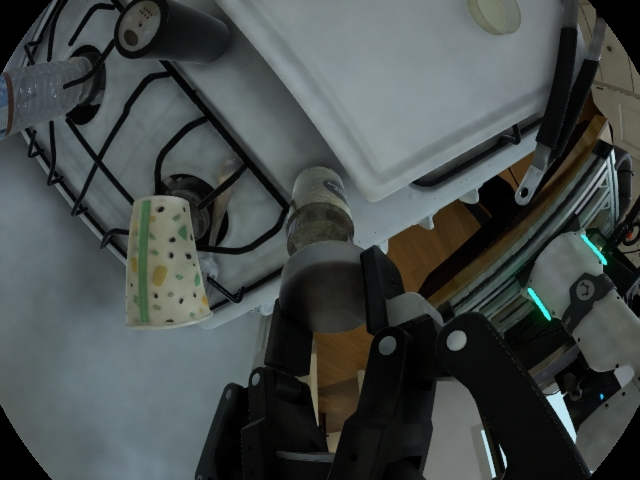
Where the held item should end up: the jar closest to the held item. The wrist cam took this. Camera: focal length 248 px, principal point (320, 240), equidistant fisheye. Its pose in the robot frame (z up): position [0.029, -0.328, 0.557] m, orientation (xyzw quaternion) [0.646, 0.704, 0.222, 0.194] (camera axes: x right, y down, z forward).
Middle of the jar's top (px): (320, 247)
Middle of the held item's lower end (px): (330, 281)
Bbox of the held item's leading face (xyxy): [281, 239, 379, 314]
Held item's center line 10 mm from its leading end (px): (331, 297)
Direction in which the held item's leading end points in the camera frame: [-0.01, -0.53, 0.85]
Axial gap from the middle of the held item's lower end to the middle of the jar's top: 32.7 mm
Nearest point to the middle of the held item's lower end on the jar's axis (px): (321, 288)
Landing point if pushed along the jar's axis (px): (327, 241)

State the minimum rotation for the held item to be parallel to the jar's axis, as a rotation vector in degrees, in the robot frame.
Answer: [-1, 2, 0]

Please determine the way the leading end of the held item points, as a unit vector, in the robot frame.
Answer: [0.04, 0.01, -1.00]

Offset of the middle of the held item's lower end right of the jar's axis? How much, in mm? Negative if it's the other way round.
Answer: 4.5

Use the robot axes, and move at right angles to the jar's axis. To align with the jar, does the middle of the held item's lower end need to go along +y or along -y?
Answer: -y

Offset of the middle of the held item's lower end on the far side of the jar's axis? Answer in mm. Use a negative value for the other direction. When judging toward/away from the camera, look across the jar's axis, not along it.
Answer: -4.0

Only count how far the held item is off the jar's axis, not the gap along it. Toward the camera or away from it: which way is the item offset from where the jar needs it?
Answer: Toward

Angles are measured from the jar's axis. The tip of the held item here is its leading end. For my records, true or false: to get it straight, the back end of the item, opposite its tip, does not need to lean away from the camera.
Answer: False

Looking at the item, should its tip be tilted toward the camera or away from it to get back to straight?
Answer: toward

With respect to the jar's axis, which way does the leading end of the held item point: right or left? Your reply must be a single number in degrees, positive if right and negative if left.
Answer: 0

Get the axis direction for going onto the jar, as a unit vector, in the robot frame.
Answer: [0.00, 0.00, -1.00]
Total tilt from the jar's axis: 2°
